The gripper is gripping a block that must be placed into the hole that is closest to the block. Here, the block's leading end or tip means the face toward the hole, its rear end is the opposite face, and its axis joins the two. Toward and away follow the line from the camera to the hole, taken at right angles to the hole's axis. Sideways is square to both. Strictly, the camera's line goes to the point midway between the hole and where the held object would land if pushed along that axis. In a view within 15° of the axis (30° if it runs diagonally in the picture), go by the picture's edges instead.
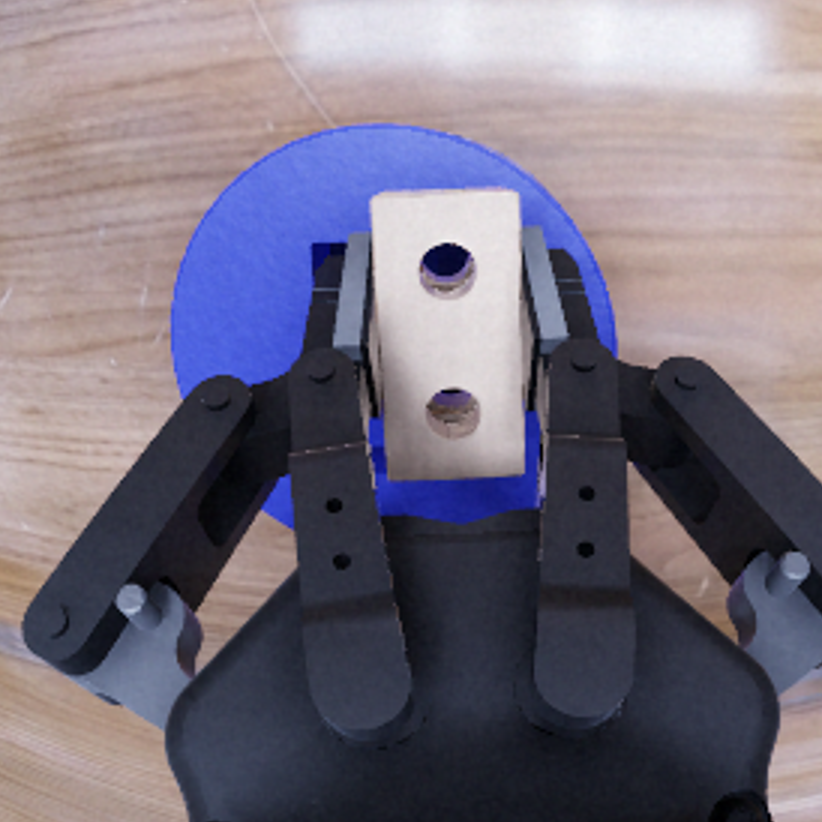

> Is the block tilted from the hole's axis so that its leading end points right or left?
left
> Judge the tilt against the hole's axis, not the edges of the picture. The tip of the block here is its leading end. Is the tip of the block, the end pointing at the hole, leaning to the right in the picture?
No
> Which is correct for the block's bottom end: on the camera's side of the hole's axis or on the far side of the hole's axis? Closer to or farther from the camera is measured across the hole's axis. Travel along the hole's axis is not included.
camera's side
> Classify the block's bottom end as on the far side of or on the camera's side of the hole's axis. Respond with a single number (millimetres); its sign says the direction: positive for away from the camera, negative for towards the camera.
-21.3
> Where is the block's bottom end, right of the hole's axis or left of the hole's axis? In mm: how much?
8.7 mm right
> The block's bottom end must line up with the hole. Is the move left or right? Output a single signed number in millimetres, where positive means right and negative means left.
-8.7
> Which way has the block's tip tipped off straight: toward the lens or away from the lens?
Away from the lens, by 5°.
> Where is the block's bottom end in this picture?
(447, 313)
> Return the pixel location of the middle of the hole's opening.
(380, 363)
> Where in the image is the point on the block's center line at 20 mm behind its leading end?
(449, 333)
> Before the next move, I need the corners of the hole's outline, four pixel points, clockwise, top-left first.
(309, 242), (435, 238), (448, 474), (332, 471)
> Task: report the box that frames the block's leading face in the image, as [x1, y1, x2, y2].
[381, 187, 509, 431]
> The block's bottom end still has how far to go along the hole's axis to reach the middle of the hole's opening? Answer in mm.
3.6 mm
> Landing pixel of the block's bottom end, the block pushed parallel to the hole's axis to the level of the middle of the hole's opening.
(448, 310)
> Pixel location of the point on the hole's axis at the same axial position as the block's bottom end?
(377, 367)
